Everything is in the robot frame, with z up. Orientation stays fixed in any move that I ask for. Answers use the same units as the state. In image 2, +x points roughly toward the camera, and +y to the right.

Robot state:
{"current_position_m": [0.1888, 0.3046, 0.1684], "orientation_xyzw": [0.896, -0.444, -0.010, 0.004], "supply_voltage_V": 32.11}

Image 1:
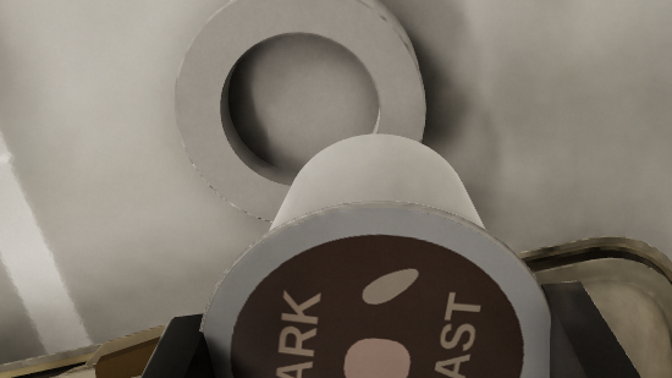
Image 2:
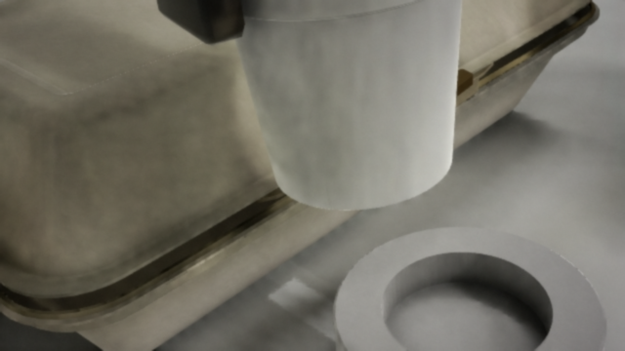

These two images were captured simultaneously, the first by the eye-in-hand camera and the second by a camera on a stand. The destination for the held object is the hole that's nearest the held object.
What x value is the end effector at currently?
0.1888 m

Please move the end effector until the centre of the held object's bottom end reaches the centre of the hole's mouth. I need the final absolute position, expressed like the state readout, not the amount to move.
[0.1878, 0.3266, 0.1267]
